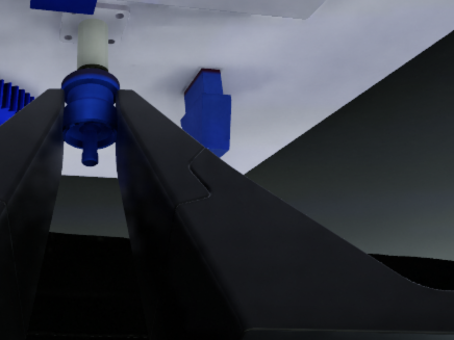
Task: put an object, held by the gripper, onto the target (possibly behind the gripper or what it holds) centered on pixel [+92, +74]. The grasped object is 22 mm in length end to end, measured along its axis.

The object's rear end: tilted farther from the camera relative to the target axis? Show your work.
Leading end at (90, 85)
20 mm back along its center line: (89, 154)
If it were straight, that would be at (90, 161)
The difference has a component of 5.2 px closer to the camera
At about 1.49 px/mm, that's 5.2 / 1.49 = 3.5 mm
Its rear end leans asin(3.5 / 20) = 10° that way, so its leading end points farther from the camera
Answer: no
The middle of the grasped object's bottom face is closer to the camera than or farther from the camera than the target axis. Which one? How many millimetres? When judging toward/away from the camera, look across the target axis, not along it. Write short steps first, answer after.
Leading end at (90, 85), target at (92, 74)
Gap along the axis ≈ 5.4 mm
Pushed straight on, it lands at (90, 66)
Its miss has a component of 7.3 px closer to the camera
Scale that way ≈ 1.95 px/mm
Offset = 7.3 / 1.95 = 3.7 mm
Answer: closer, 3.7 mm
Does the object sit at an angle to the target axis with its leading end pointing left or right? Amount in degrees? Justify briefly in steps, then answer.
Leading end at (90, 85)
20 mm back along its center line: (89, 154)
If it were straight, that would be at (90, 161)
The difference has a component of 0.2 px left
At about 4.4 px/mm, that's 0.2 / 4.4 = 0.0 mm
Its rear end leans asin(0.0 / 20) = 0° that way
Answer: 0°
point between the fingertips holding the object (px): (96, 100)
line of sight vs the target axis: 60°
